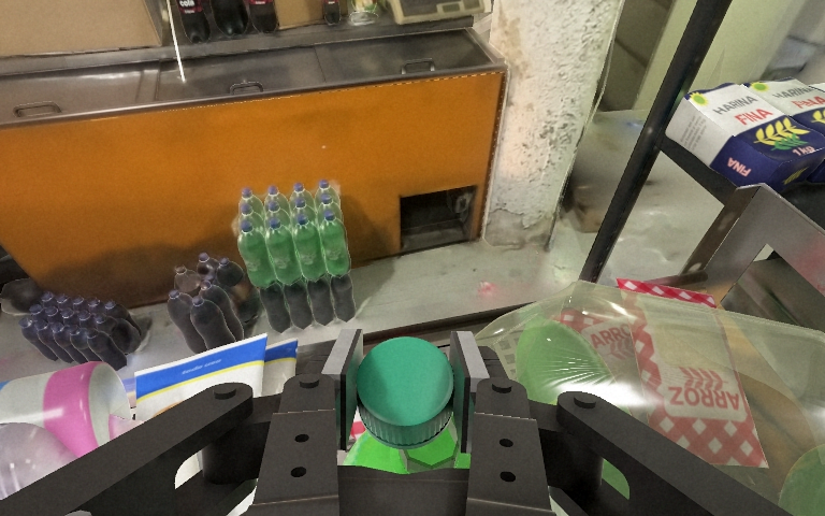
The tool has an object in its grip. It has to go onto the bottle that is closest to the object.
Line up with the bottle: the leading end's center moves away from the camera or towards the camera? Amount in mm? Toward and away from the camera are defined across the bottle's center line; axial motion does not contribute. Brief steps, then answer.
Leading end at (405, 401), bottle at (430, 434)
Gap along the axis ≈ 37.2 mm
Pushed straight on, it lands at (406, 446)
Its miss has a component of 12.6 px towards the camera
Scale that way ≈ 2.54 px/mm
Offset = 12.6 / 2.54 = 5.0 mm
Final answer: Away, 5.0 mm
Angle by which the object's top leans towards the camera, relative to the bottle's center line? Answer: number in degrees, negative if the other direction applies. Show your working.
If it were straight, the object would be seen about 27° from end-on
It's seen about 25° from end-on
Its top leans 27 - 25 = 2° towards the camera, so its leading end points away from the camera
Final answer: 2
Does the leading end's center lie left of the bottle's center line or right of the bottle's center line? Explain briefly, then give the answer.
Leading end at (405, 401), bottle at (430, 434)
Gap along the axis ≈ 37.2 mm
Pushed straight on, it lands at (406, 446)
Its miss has a component of 23.2 px left
Scale that way ≈ 2.54 px/mm
Offset = 23.2 / 2.54 = 9.1 mm
Final answer: Left
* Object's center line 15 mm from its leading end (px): (405, 379)
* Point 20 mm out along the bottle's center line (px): (431, 411)
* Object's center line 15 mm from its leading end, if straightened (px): (405, 378)
